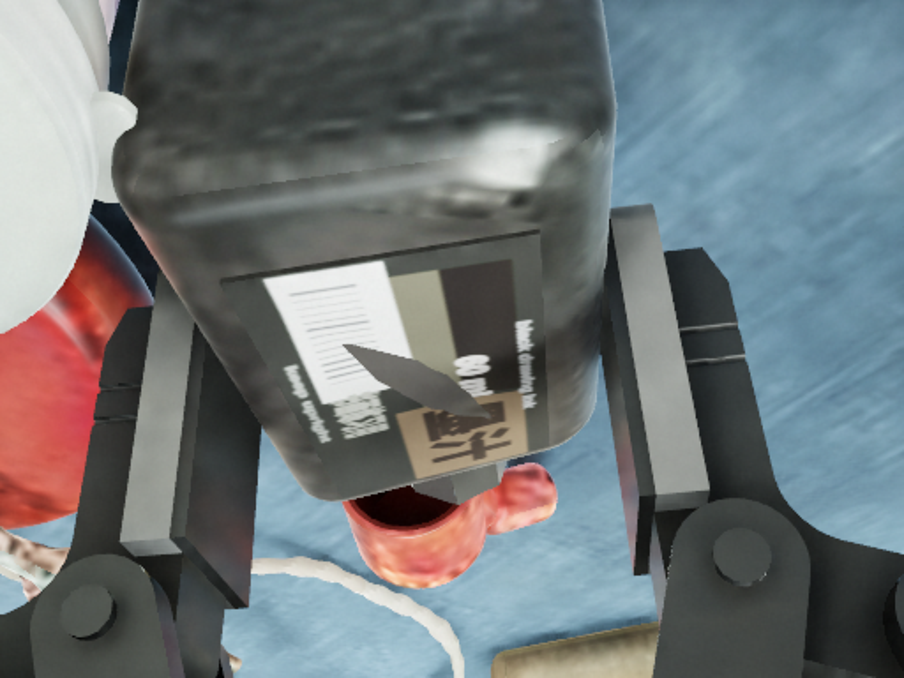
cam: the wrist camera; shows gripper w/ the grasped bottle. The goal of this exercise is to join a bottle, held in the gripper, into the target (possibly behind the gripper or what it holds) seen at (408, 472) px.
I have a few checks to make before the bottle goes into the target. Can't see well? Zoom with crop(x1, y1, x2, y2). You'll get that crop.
crop(280, 70, 800, 590)
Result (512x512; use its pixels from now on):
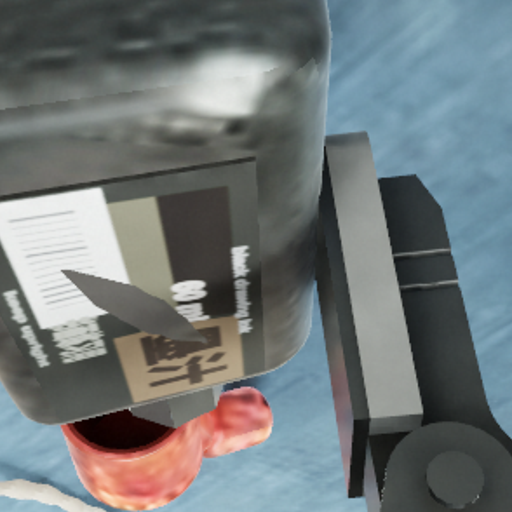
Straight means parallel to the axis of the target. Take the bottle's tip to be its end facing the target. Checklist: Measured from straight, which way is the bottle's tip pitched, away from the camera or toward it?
The tip is pitched 10° away from the camera.
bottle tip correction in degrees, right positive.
-2
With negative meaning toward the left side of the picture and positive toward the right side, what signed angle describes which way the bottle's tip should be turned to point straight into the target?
-2°
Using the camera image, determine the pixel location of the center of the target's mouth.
(125, 395)
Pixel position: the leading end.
(172, 373)
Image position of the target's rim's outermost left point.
(66, 409)
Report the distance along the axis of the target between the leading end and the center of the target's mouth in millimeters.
5.0 mm
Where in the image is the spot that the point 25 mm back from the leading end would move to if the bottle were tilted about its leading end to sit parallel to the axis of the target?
(156, 289)
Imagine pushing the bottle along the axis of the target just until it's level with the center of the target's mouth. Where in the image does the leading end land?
(174, 388)
